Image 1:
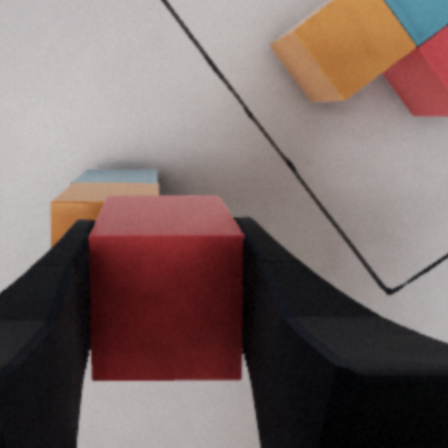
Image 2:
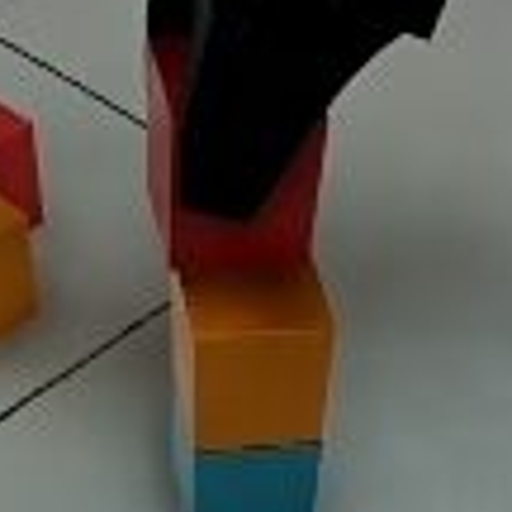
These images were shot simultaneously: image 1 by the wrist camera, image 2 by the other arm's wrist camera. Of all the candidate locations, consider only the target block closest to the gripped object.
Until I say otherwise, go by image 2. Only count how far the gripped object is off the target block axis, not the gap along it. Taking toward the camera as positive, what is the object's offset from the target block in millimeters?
-20.7 mm
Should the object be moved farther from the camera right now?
No
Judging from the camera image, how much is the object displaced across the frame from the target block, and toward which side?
8.2 mm toward the left
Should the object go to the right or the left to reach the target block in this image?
The right
